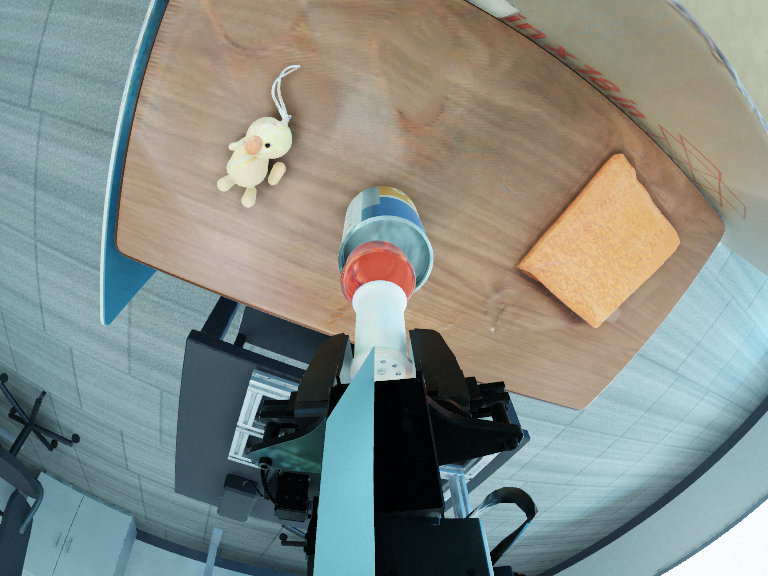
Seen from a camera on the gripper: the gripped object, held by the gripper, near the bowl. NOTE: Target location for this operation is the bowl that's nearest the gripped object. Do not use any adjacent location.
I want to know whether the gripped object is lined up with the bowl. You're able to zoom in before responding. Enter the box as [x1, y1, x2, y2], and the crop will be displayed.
[260, 190, 460, 390]
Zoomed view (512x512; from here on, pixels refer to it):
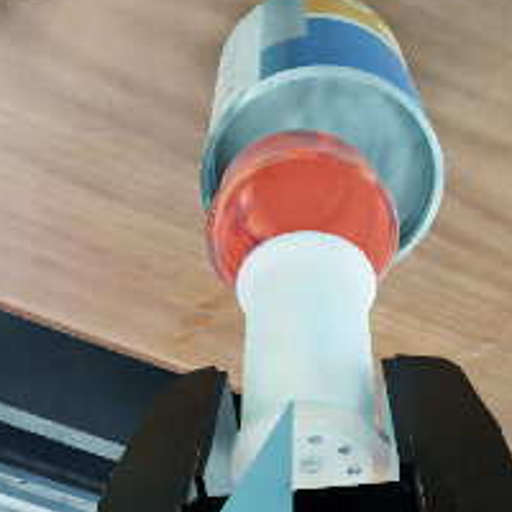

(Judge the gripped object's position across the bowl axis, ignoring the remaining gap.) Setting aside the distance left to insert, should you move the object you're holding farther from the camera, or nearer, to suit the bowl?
Farther

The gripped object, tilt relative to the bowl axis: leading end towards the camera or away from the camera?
Towards

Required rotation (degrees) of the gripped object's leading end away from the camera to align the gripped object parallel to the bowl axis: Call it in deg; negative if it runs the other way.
+8
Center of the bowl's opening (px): (302, 238)
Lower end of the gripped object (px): (306, 285)
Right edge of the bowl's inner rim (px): (390, 233)
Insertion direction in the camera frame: [-0.04, -0.51, 0.86]
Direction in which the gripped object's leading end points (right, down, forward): [-0.02, -0.63, 0.78]
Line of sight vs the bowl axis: 30°
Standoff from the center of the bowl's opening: 30 mm
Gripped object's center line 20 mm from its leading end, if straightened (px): (309, 341)
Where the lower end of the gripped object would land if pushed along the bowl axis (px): (302, 218)
